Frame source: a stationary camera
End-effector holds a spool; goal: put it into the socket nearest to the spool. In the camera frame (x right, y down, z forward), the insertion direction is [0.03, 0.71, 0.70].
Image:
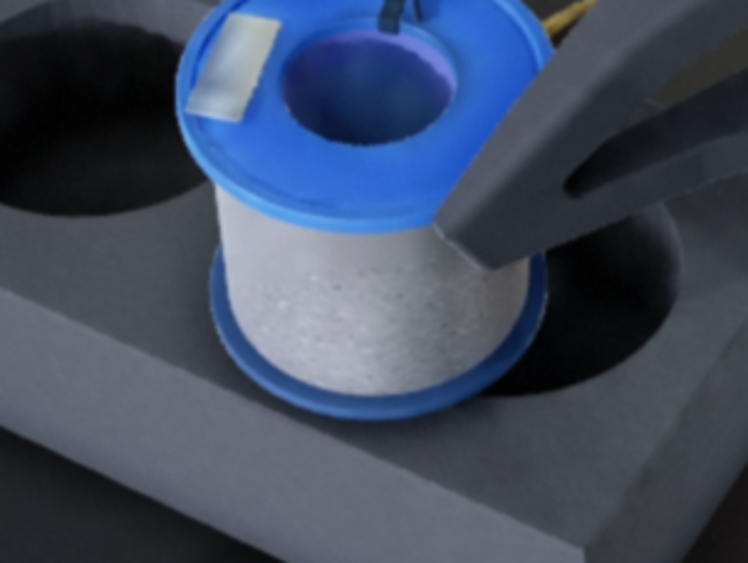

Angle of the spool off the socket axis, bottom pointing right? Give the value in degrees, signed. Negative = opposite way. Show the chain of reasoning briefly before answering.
Bottom at [379, 286]
30 mm back along its center line: [371, 140]
If it were straight, that would be at [365, 129]
The difference has a component of 5.7 px right
At about 7.6 px/mm, that's 5.7 / 7.6 = 0.8 mm
Its rear end leans asin(0.8 / 30) = 2° that way, so its bottom points left
Final answer: -2
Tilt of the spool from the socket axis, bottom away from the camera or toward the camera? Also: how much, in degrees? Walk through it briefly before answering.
Bottom at [379, 286]
30 mm back along its center line: [371, 140]
If it were straight, that would be at [365, 129]
The difference has a component of 10.6 px toward the camera
At about 5.16 px/mm, that's 10.6 / 5.16 = 2.1 mm
Its rear end leans asin(2.1 / 30) = 4° that way, so its bottom points away from the camera
Final answer: 4° away
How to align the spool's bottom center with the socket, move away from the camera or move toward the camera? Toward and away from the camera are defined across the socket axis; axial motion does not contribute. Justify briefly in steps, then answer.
Bottom at [379, 286], socket at [501, 259]
Gap along the axis ≈ 3.0 mm
Pushed straight in, it lands at [380, 301]
Its miss has a component of 33.6 px toward the camera
Scale that way ≈ 5.07 px/mm
Offset = 33.6 / 5.07 = 6.6 mm
Final answer: Away
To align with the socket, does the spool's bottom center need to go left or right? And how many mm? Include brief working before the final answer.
Bottom at [379, 286], socket at [501, 259]
Gap along the axis ≈ 3.0 mm
Pushed straight in, it lands at [380, 301]
Its miss has a component of 123.0 px left
Scale that way ≈ 7.03 px/mm
Offset = 123.0 / 7.03 = 17.5 mm
Final answer: 17.5 mm right
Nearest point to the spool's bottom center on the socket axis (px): [500, 245]
